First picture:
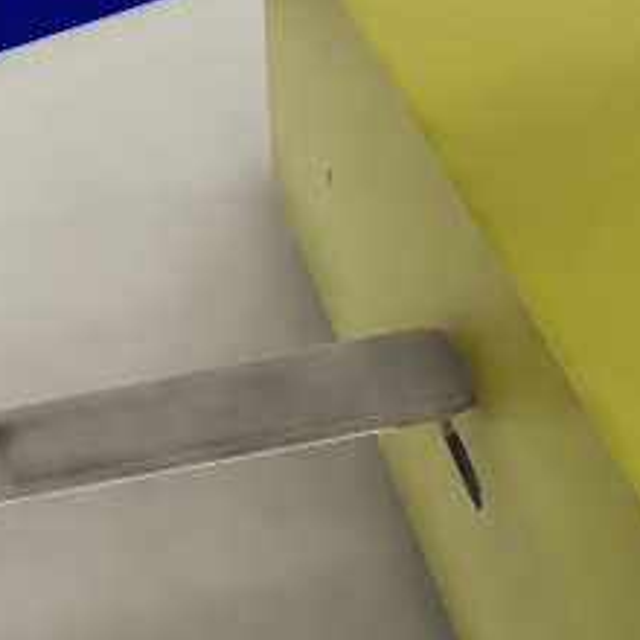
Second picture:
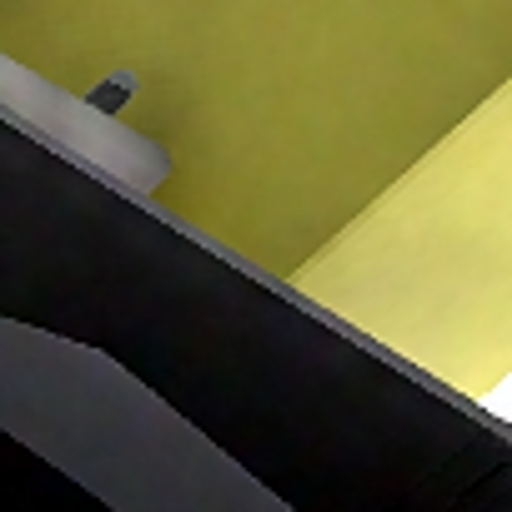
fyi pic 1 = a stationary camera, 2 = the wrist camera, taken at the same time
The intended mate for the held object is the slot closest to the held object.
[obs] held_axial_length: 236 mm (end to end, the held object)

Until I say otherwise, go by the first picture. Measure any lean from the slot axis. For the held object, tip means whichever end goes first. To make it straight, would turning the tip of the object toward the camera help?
No
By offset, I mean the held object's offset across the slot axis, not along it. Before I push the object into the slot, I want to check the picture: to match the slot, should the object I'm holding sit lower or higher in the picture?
lower
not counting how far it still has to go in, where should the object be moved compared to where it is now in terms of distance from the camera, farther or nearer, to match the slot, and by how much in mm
farther, 7.0 mm
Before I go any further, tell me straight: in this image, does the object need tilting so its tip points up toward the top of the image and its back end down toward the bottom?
No
